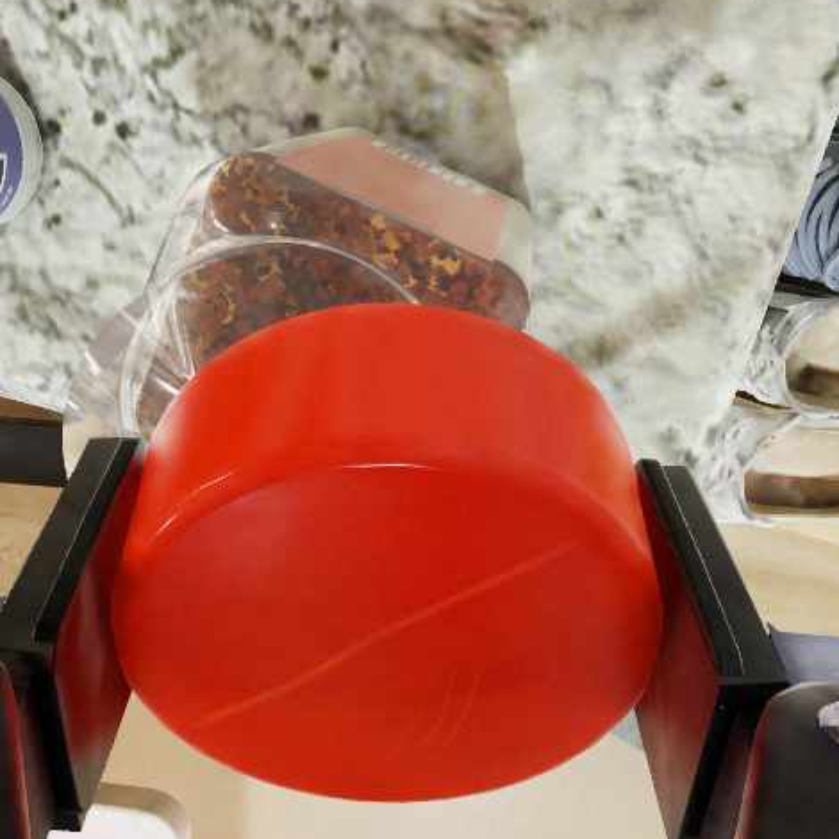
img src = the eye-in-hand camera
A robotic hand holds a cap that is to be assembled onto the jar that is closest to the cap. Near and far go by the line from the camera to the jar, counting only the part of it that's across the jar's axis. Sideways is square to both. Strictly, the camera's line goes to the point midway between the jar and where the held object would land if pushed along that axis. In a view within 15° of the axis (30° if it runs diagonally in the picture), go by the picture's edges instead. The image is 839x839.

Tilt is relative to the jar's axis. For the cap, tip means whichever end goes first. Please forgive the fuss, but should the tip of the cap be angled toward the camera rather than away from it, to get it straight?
No

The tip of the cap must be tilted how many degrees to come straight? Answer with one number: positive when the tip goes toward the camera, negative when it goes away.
-16°

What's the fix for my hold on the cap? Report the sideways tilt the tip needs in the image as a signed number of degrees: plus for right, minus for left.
15°

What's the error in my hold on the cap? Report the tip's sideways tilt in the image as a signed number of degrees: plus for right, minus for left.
-15°

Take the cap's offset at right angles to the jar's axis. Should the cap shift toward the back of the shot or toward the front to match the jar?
Toward the back
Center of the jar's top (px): (248, 467)
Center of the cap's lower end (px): (388, 508)
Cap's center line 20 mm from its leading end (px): (386, 645)
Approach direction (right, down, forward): [0.14, -0.34, 0.93]
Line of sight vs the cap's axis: 44 deg
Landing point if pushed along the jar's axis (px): (399, 474)
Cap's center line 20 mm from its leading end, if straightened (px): (362, 588)
